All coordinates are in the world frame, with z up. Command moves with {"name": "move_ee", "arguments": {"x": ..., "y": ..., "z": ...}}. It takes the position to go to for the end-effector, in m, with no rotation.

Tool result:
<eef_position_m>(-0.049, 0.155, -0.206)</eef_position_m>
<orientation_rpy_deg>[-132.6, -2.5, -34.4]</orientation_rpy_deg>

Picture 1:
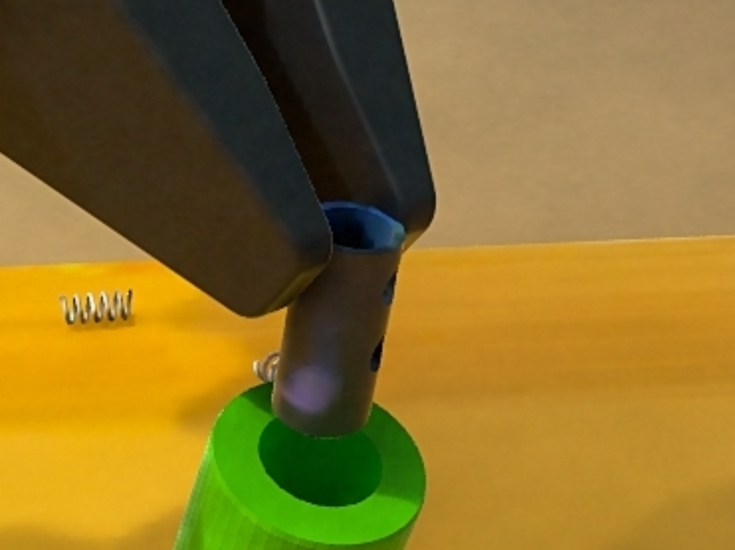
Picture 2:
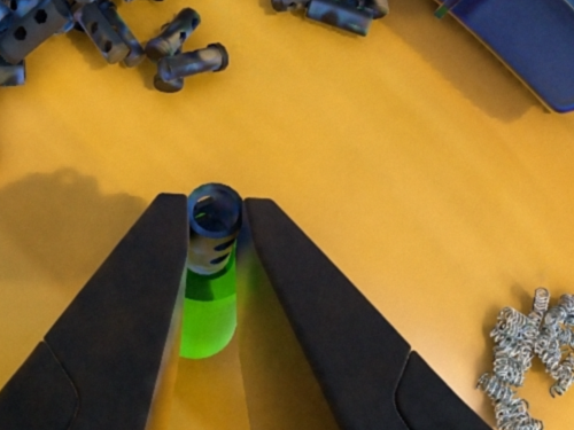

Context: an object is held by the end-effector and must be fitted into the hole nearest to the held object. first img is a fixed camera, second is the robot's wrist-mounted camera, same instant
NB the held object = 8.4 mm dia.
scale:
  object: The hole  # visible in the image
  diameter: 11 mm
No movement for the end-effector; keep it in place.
{"name": "move_ee", "arguments": {"x": -0.049, "y": 0.155, "z": -0.206}}
